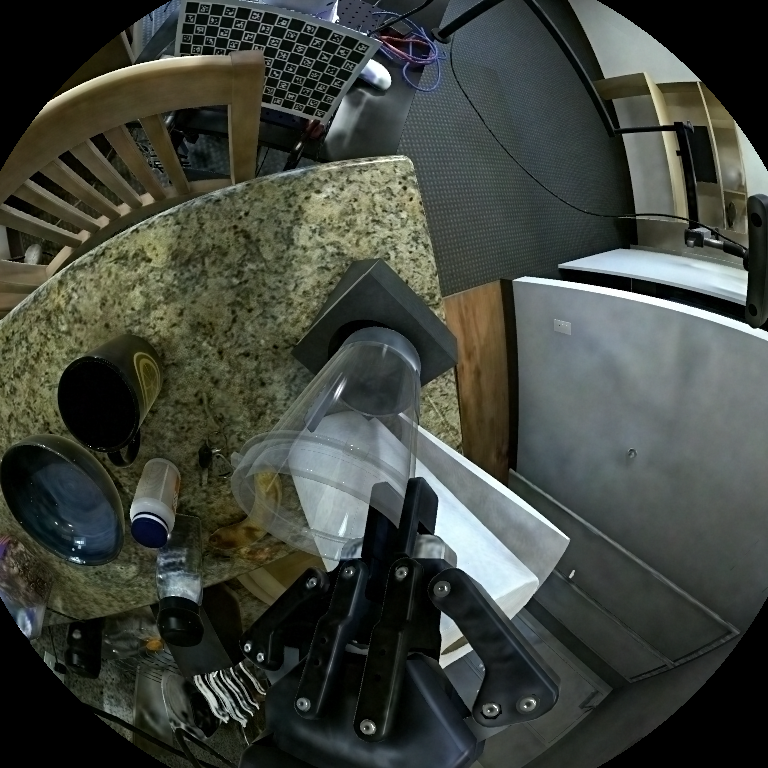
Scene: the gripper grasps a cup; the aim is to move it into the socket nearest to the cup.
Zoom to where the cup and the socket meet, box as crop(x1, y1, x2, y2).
crop(250, 220, 620, 590)
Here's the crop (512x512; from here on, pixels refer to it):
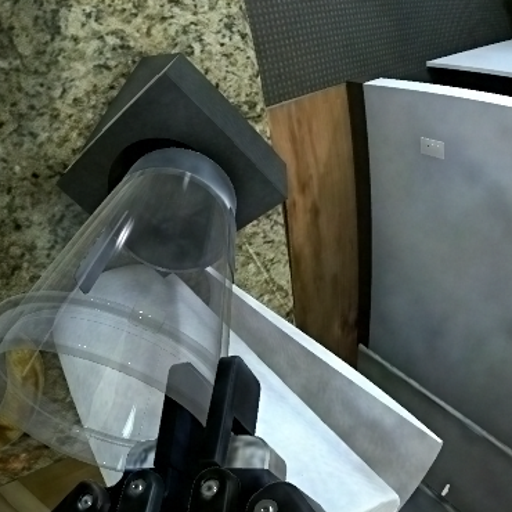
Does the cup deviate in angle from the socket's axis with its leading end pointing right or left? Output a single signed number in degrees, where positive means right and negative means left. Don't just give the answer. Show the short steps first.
Leading end at [179, 198]
50 mm back along its center line: [160, 246]
If it were straight, that would be at [162, 247]
The difference has a component of 1.9 px left
At about 1.85 px/mm, that's 1.9 / 1.85 = 1.0 mm
Its tail end leans asin(1.0 / 50) = 1° that way, so its leading end points right
Final answer: 1
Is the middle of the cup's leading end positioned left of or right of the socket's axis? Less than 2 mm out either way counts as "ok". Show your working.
Leading end at [179, 198], socket at [163, 191]
Gap along the axis ≈ 6.3 mm
Pushed straight in, it lands at [181, 192]
Its miss has a component of 17.3 px right
Scale that way ≈ 1.54 px/mm
Offset = 17.3 / 1.54 = 11.2 mm
Final answer: Right
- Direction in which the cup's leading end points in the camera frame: [0.19, -0.58, 0.79]
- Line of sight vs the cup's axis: 34°
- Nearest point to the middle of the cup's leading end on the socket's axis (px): [161, 196]
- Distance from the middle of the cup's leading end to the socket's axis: 11.9 mm
